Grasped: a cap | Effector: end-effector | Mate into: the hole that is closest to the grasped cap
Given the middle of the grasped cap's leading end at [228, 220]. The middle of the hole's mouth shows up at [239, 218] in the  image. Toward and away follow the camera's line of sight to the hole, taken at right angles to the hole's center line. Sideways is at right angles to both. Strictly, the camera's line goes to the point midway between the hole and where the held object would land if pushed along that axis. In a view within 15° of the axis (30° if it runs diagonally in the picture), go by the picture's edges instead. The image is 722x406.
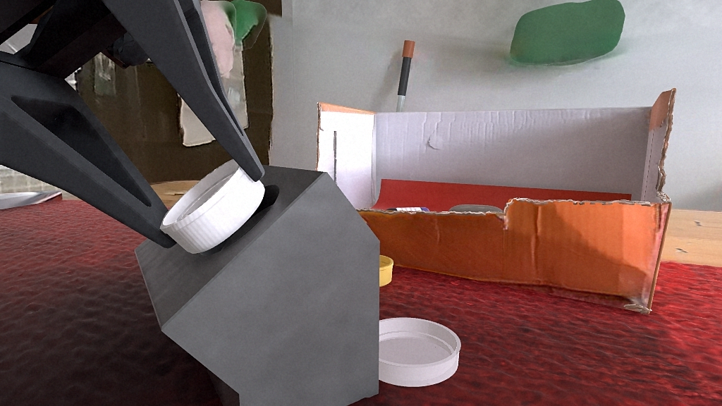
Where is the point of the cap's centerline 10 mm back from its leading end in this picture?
[208, 199]

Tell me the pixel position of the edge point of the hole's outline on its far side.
[230, 208]

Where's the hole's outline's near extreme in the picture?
[250, 229]

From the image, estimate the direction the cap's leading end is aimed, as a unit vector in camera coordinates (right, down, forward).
[0.55, 0.72, 0.42]

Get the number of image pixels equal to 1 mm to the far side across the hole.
0.8

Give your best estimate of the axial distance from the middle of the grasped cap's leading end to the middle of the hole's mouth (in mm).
1.7 mm

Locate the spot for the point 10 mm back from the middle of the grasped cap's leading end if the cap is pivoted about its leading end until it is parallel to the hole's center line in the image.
[209, 199]

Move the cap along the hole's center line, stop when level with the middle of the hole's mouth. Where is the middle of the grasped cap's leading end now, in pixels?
[232, 223]

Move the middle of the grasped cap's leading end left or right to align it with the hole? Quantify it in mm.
right, 3.0 mm

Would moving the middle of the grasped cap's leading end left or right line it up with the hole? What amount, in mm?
right, 3.0 mm
